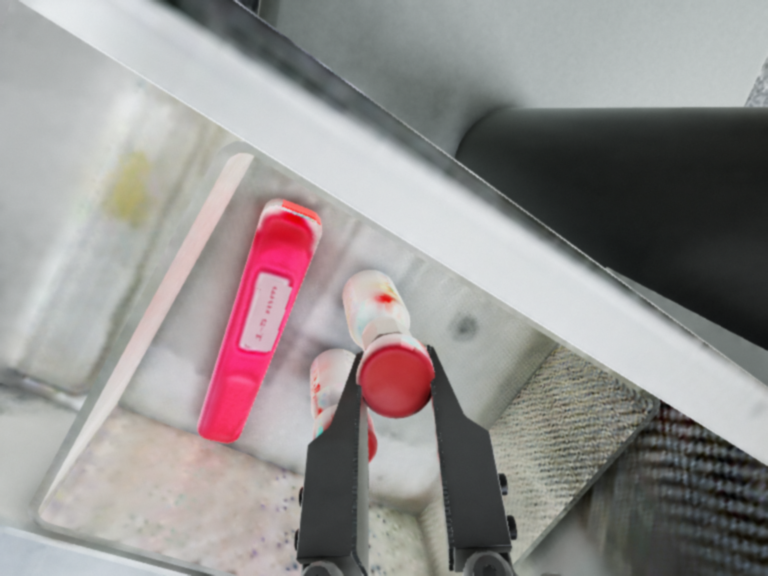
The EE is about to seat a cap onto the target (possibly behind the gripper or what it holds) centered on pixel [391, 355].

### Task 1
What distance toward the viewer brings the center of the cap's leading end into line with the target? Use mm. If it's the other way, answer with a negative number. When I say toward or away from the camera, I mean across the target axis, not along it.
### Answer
0.3

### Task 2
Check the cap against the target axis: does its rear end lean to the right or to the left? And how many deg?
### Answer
Left, 7°

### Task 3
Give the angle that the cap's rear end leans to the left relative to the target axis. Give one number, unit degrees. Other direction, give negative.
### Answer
7

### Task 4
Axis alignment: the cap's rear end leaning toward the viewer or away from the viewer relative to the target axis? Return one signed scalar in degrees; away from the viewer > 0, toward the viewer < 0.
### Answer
-18

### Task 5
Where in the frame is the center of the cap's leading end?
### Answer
(396, 368)

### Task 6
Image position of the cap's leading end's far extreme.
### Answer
(407, 402)

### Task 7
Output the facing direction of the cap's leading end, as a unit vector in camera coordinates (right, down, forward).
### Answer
[0.05, -0.12, 0.99]

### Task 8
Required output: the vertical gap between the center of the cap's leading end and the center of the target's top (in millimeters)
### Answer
8.1 mm

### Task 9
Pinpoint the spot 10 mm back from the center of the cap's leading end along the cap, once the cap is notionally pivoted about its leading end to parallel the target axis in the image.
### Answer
(403, 386)

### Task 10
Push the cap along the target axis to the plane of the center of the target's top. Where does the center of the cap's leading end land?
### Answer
(392, 355)

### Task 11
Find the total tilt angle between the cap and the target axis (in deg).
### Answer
19°
